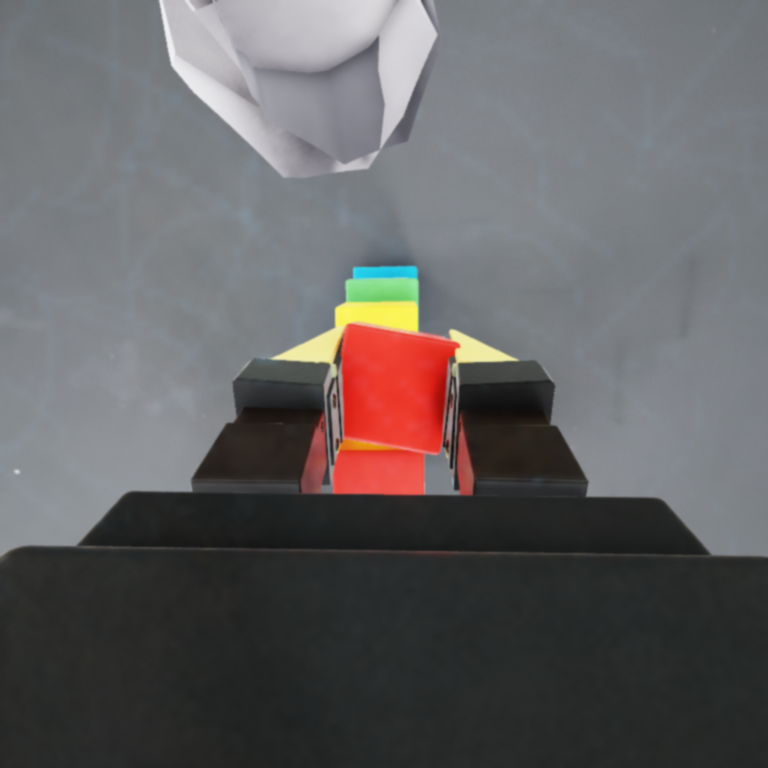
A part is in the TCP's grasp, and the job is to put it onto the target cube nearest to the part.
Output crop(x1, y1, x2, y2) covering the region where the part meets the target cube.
crop(280, 230, 510, 460)
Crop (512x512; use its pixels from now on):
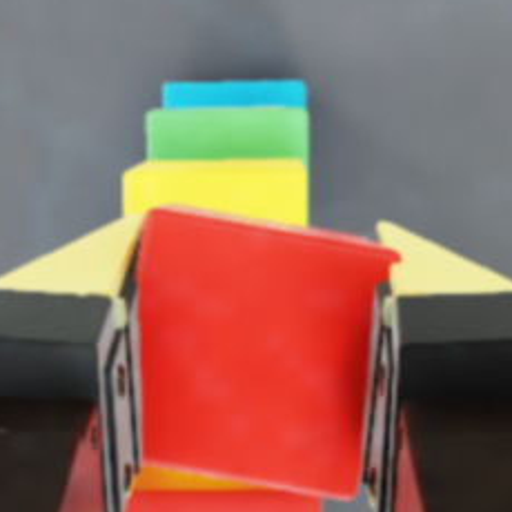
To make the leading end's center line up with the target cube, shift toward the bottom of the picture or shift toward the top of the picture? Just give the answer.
Up
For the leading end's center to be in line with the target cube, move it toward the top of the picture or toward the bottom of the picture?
Up
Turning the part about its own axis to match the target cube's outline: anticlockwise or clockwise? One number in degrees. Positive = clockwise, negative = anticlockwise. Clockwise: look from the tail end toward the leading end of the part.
-10.8
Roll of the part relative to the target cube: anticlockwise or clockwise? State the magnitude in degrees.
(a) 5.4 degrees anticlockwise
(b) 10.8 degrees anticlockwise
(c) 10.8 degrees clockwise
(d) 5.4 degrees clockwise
c
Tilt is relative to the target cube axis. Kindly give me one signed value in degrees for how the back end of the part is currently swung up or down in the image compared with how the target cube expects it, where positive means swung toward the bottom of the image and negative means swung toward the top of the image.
-4.3°
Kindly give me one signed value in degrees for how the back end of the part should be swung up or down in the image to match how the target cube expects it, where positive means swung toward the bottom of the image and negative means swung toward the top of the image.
+4.3°
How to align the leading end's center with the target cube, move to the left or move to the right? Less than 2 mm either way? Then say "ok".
Left
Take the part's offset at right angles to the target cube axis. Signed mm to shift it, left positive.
6.6 mm
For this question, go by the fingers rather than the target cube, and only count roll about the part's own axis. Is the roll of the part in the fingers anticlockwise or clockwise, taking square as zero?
Clockwise
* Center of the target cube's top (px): (215, 262)
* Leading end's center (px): (253, 325)
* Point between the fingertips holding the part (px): (253, 295)
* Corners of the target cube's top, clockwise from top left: (120, 170), (308, 168), (308, 352), (126, 353)
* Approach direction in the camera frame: [0.04, -0.21, 0.98]
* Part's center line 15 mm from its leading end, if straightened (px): (251, 349)
